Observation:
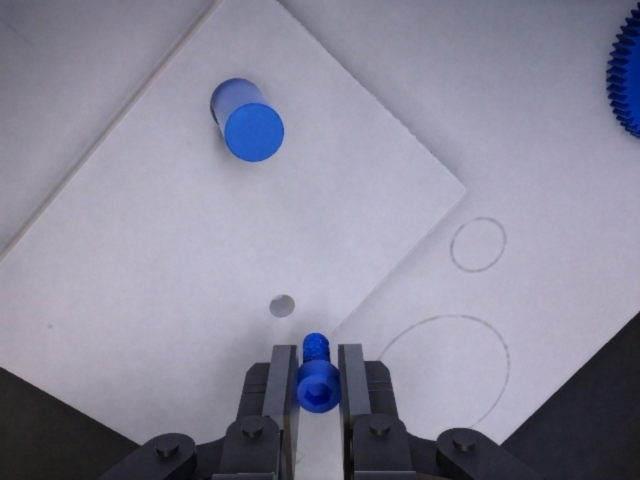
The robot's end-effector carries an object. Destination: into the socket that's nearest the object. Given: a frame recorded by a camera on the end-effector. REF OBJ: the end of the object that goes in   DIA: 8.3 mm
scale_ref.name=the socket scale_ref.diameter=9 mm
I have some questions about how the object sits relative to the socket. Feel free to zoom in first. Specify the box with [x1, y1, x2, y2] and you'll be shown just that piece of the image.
[230, 270, 400, 440]
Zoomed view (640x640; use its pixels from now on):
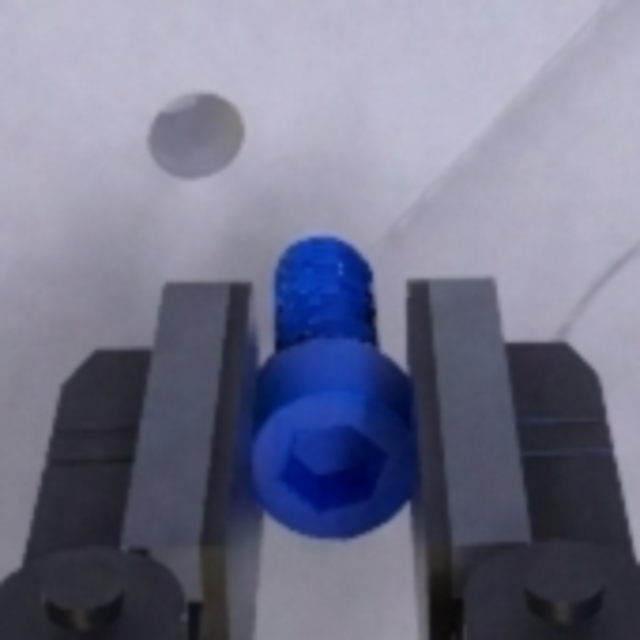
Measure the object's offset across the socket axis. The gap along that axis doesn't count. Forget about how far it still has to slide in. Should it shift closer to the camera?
No
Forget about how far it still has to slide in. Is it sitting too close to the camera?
Yes
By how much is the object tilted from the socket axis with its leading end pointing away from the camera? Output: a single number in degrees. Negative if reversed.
+6
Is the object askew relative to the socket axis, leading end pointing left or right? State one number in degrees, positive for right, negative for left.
+9
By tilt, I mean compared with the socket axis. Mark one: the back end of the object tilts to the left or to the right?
left
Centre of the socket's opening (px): [196, 137]
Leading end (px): [323, 278]
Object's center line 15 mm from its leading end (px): [329, 372]
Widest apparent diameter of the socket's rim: 96 px
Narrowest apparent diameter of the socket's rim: 83 px
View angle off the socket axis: 30°
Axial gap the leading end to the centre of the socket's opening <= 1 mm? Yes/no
No
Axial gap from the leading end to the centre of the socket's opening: 0.0319 m
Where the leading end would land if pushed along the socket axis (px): [251, 105]
